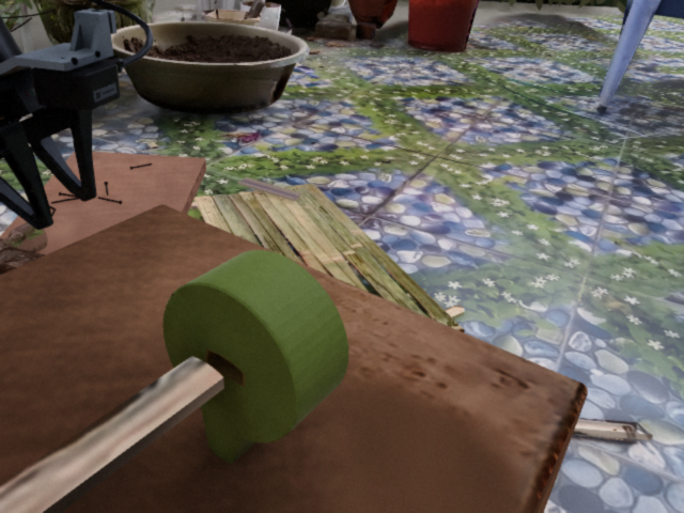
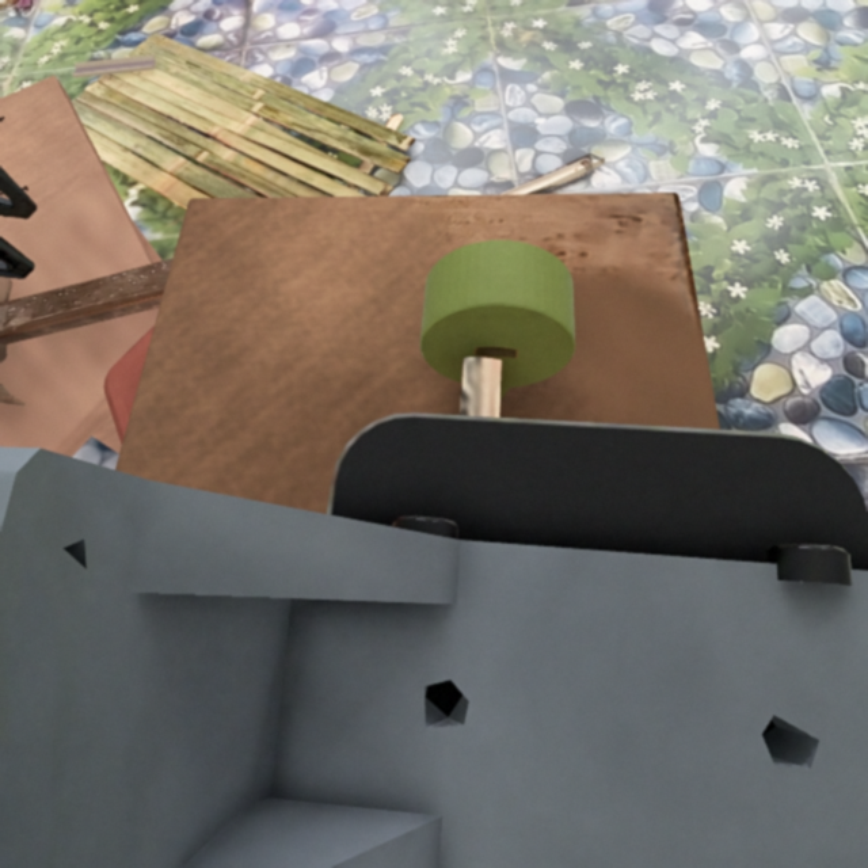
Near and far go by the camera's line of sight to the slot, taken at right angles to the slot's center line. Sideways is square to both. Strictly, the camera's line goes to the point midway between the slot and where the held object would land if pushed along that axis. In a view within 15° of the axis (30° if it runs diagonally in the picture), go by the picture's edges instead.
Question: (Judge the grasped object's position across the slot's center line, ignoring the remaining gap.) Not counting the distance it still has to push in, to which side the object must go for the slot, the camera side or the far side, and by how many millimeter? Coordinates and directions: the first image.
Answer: To the camera side, 4.7 mm.
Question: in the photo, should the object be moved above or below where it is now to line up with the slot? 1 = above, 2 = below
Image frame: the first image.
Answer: 2
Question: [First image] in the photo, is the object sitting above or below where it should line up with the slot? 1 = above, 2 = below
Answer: 1
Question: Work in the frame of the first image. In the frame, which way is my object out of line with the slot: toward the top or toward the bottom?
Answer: top
